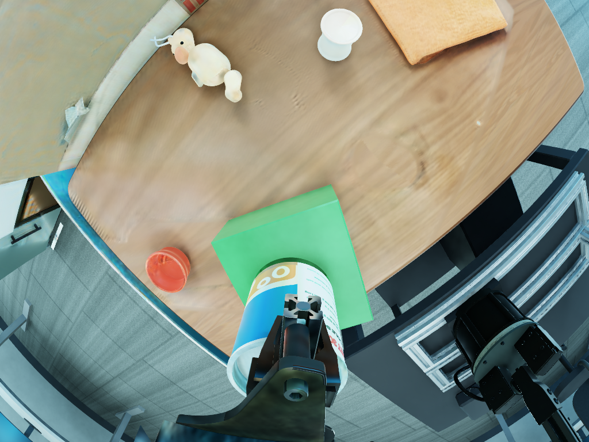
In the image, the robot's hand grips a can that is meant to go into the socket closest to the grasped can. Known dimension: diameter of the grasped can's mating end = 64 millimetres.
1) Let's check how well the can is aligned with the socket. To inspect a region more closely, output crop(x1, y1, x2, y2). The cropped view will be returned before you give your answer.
crop(220, 200, 380, 360)
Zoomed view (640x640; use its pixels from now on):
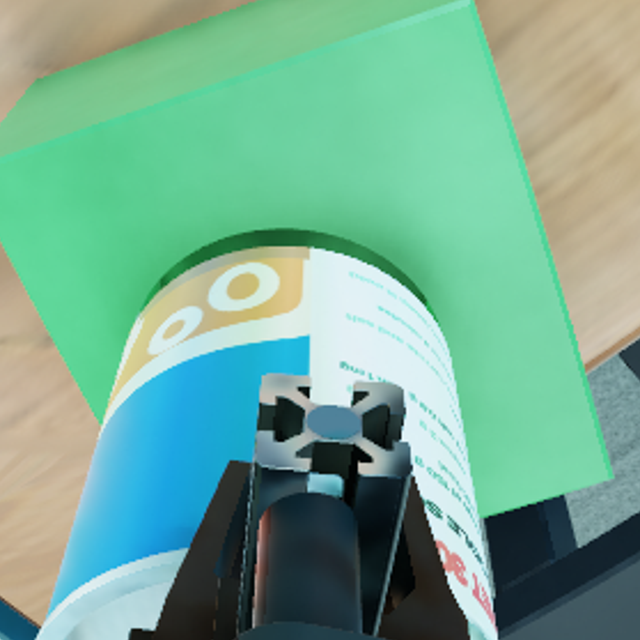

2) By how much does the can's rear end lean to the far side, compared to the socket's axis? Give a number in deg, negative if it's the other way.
0

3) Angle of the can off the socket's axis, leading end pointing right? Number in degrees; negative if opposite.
-1

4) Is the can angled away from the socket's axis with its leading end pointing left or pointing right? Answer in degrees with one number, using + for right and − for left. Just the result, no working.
-1

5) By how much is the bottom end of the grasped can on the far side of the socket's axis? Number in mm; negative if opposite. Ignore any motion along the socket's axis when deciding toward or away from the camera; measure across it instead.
-4

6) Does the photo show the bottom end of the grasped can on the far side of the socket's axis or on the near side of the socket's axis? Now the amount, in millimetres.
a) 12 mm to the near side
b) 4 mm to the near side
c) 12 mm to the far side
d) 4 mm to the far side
b
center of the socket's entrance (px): [287, 368]
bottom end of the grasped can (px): [286, 390]
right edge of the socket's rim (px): [444, 378]
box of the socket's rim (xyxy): [131, 228, 445, 486]
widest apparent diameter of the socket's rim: 314 px
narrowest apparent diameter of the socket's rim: 256 px
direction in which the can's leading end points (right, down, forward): [0.02, -0.33, 0.94]
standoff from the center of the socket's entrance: 13 mm
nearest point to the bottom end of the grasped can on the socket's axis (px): [284, 407]
